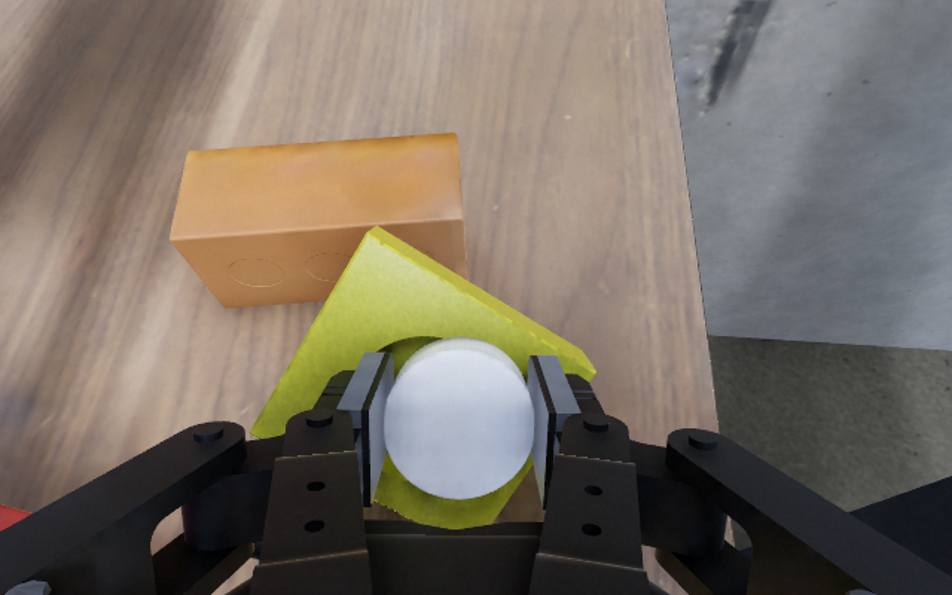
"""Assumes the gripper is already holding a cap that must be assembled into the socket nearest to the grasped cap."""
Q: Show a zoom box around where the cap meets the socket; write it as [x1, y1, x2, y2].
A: [280, 255, 620, 595]
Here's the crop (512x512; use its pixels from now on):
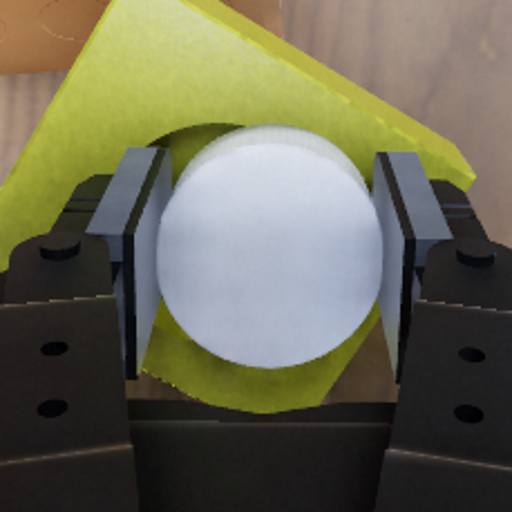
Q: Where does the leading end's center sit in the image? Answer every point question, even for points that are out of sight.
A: [271, 225]
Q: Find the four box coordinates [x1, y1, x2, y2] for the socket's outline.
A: [100, 123, 335, 343]
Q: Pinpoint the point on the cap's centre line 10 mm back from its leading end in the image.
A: [270, 242]
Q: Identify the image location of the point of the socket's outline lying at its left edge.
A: [100, 229]
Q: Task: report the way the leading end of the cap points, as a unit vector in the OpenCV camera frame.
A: [-0.02, -0.11, 0.99]
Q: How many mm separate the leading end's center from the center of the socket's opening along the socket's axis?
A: 4.0 mm
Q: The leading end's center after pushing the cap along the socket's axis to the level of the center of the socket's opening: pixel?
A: [270, 217]
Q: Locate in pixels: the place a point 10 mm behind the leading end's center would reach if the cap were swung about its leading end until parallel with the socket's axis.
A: [271, 248]
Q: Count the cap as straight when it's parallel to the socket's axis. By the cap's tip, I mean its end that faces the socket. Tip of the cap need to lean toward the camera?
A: Yes
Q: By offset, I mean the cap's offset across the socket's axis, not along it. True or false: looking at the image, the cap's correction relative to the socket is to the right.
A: False
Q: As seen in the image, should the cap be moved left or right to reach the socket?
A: Left
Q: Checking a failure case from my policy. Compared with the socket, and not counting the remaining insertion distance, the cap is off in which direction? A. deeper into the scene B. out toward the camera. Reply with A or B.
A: B
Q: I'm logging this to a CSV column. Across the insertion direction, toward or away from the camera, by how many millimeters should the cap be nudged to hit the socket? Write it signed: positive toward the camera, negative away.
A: -4.2
